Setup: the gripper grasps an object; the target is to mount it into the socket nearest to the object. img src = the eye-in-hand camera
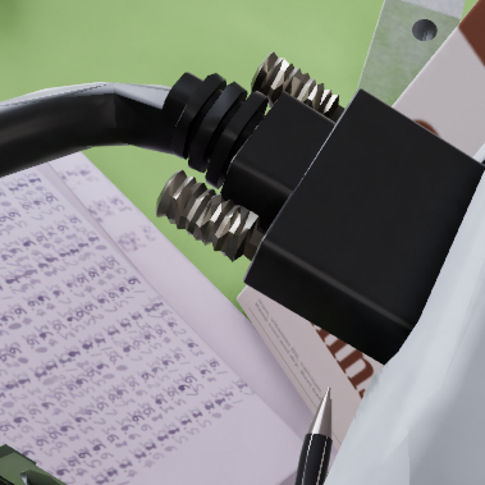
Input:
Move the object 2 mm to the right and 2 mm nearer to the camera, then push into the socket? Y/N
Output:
No. Swing the object's rear end 2.5° to the left and 3.4° further from the camera, pivoting on its leading end. Then make that move, and push it straight in.
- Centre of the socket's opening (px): [424, 30]
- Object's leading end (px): [329, 386]
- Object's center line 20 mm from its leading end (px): [315, 452]
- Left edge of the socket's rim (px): [412, 27]
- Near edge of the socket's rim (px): [427, 19]
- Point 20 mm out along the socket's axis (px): [414, 68]
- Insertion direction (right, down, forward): [0.25, -0.88, 0.40]
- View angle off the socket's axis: 38.3°
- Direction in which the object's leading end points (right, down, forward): [0.21, -0.87, 0.45]
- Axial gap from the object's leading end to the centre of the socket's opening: 146 mm
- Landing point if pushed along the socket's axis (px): [419, 33]
